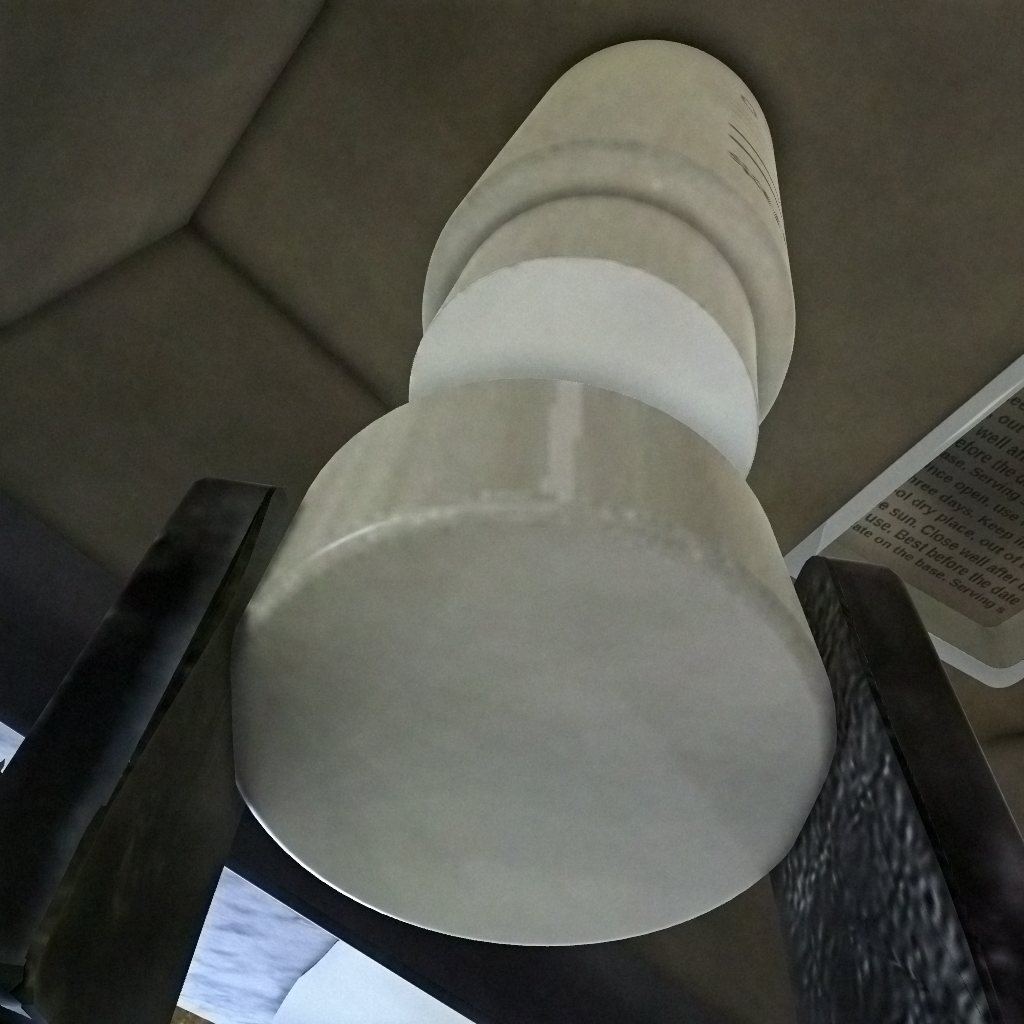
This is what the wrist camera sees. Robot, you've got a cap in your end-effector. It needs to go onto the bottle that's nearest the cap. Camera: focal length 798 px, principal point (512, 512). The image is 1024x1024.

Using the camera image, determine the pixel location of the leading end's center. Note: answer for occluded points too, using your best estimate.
(531, 610)

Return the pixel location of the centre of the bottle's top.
(577, 431)

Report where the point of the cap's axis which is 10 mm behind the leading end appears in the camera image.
(527, 688)

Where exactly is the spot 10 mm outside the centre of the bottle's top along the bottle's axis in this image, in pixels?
(564, 482)

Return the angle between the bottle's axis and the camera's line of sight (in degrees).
34°

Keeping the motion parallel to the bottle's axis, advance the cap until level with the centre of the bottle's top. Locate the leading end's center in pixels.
(574, 449)

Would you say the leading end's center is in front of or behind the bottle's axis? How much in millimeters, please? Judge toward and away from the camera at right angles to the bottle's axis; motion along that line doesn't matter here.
Behind, 2.6 mm

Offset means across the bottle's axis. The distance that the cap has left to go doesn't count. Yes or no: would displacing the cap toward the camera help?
Yes

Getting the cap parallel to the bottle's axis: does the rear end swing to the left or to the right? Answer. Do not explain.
Left

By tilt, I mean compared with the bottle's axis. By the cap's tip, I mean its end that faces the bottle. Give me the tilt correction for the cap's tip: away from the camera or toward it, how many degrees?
Toward the camera, 8°

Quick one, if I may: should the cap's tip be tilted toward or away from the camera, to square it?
Toward

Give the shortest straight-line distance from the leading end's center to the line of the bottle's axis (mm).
2.6 mm
